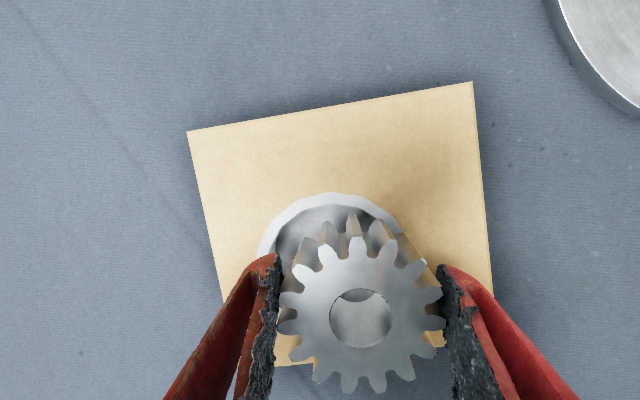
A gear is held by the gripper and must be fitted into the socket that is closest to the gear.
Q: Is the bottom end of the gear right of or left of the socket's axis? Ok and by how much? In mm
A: Right, 6.7 mm

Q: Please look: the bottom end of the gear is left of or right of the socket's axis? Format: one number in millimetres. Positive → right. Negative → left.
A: 6.7

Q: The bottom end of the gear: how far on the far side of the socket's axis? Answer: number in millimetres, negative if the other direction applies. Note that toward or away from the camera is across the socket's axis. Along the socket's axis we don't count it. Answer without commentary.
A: 2.4

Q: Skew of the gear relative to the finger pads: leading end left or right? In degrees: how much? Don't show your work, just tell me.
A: 0°

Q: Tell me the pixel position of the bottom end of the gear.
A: (355,279)

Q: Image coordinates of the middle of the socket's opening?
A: (333,270)

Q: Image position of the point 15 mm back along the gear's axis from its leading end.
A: (358,300)

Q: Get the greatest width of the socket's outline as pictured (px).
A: 136 px

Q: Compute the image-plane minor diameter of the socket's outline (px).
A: 129 px

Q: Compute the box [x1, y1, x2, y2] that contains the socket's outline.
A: [266, 203, 401, 333]

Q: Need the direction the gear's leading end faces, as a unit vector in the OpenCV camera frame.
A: [0.05, -0.15, 0.99]

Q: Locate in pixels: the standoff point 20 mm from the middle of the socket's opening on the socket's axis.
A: (333,297)

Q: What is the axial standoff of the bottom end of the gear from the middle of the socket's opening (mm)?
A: 2.4 mm
